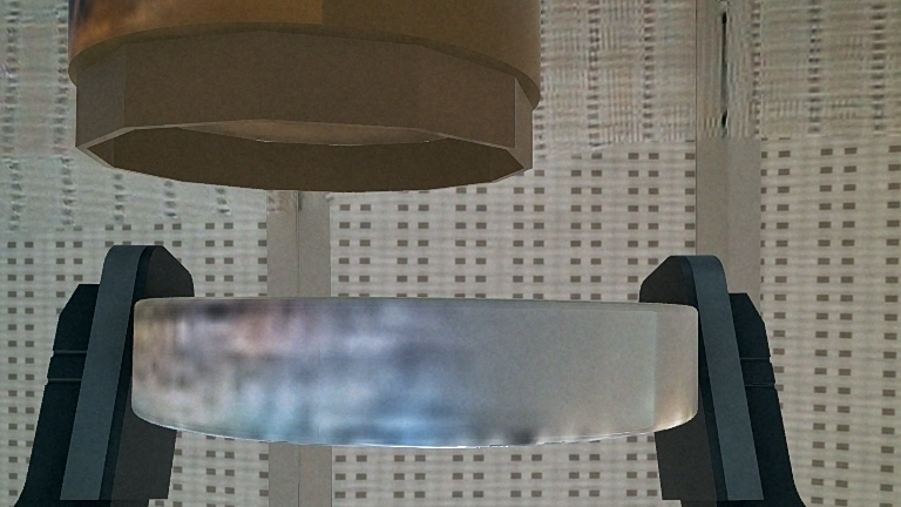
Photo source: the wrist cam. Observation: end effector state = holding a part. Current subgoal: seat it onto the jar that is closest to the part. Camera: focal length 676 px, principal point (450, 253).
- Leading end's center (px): (421, 305)
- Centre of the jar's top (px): (318, 167)
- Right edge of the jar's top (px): (527, 172)
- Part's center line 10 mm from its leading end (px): (420, 368)
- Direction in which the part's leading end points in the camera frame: [0.01, -1.00, 0.10]
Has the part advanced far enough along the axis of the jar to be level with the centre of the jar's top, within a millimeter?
No
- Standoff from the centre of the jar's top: 24 mm
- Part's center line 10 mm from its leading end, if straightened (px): (421, 368)
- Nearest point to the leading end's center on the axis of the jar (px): (317, 302)
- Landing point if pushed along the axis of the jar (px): (421, 156)
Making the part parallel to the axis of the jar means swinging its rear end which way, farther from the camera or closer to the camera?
Farther
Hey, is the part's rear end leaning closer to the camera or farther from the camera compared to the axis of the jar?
Closer
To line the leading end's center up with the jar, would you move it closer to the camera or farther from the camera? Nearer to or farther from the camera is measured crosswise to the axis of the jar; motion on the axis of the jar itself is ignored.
Farther
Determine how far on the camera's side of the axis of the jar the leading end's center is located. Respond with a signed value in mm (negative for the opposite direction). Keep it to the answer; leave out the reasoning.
14
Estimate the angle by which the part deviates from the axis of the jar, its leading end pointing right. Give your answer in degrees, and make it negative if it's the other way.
1
